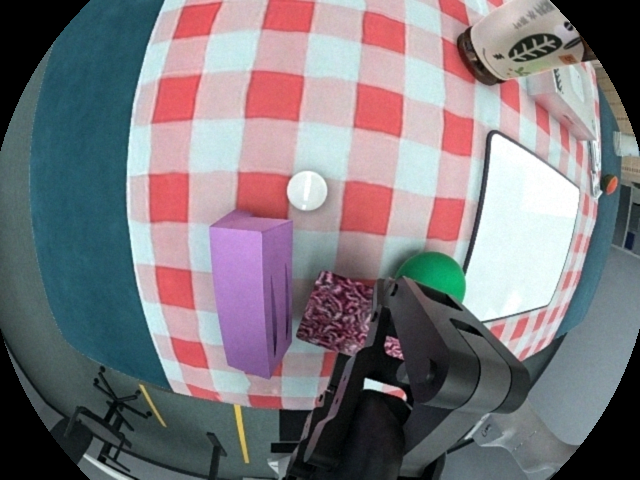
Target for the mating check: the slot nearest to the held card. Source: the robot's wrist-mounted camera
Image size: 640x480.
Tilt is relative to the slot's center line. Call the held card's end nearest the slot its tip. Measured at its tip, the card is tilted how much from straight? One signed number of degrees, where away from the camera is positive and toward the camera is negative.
-14°
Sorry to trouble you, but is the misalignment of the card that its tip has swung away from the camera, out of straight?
No
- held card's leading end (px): [307, 305]
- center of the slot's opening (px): [287, 302]
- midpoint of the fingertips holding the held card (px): [370, 327]
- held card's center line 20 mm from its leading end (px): [336, 315]
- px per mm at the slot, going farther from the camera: 0.5
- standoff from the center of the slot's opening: 13.4 mm
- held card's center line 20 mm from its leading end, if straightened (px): [337, 310]
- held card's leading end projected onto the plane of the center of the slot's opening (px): [287, 301]
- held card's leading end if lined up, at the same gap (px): [306, 306]
